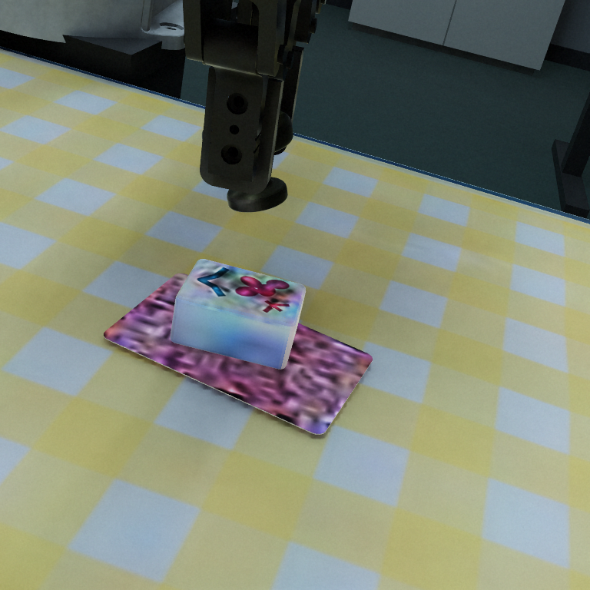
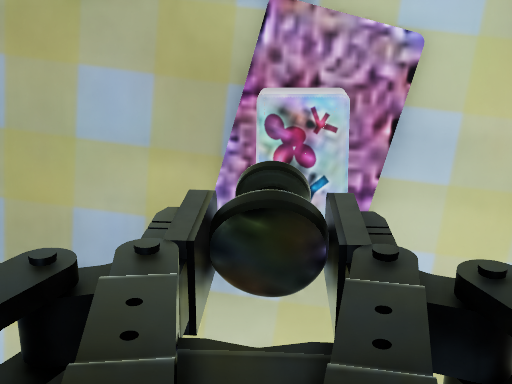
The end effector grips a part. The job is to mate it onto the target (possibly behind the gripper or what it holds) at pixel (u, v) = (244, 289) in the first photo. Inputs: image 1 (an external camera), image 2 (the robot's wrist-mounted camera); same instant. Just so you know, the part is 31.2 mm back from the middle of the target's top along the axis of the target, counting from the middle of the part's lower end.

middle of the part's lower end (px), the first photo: (258, 200)
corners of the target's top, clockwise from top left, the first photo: (197, 255), (307, 283), (295, 325), (175, 295)
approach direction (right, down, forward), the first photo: [-0.20, 0.83, 0.52]
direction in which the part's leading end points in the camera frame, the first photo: [0.13, 0.87, 0.48]
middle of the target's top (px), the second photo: (302, 159)
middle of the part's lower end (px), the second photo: (273, 191)
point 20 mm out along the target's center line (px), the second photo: (302, 174)
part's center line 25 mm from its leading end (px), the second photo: (270, 248)
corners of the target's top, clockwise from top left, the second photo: (255, 94), (350, 94), (346, 221), (256, 220)
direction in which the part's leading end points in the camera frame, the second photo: [0.05, -0.57, 0.82]
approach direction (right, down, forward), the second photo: [0.06, -0.27, 0.96]
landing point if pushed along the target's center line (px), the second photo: (276, 165)
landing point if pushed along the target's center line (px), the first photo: (243, 276)

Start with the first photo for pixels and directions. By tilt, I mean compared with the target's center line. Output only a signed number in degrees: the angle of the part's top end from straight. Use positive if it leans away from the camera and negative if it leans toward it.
2

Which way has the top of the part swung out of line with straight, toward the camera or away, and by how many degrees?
Away from the camera, 2°

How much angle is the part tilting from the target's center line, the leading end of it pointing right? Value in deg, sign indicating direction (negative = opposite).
19

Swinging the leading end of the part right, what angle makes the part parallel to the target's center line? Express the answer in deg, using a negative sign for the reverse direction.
-19

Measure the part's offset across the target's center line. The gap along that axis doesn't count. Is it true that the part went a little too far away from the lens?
Yes

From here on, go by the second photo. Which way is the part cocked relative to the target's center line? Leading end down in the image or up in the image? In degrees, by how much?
up, 19 degrees

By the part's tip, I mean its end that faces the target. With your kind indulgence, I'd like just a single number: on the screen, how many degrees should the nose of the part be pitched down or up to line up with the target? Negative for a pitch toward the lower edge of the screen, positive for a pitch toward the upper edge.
-19°
